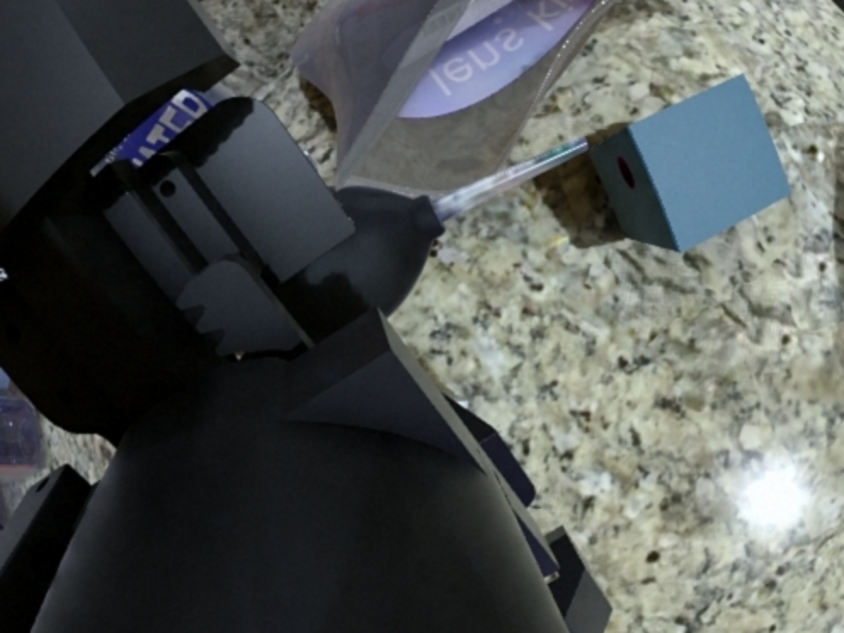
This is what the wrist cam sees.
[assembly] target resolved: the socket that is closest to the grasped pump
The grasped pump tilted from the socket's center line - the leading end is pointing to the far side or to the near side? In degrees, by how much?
1 degree to the far side

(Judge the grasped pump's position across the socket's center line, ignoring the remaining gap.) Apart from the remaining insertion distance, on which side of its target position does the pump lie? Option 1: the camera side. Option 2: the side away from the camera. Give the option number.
2

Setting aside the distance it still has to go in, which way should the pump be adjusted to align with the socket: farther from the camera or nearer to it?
Nearer

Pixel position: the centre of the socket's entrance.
(626, 172)

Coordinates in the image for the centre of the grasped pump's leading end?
(587, 141)

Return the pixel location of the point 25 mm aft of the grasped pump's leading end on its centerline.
(520, 173)

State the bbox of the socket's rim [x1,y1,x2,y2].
[617, 156, 634, 188]

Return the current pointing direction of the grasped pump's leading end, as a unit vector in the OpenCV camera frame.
[0.86, -0.41, -0.30]

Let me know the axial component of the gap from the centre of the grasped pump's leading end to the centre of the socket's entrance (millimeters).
6.3

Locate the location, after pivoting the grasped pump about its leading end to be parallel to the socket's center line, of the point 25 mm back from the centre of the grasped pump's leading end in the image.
(520, 173)

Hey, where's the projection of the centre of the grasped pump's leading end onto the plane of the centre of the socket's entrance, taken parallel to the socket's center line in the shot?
(603, 134)
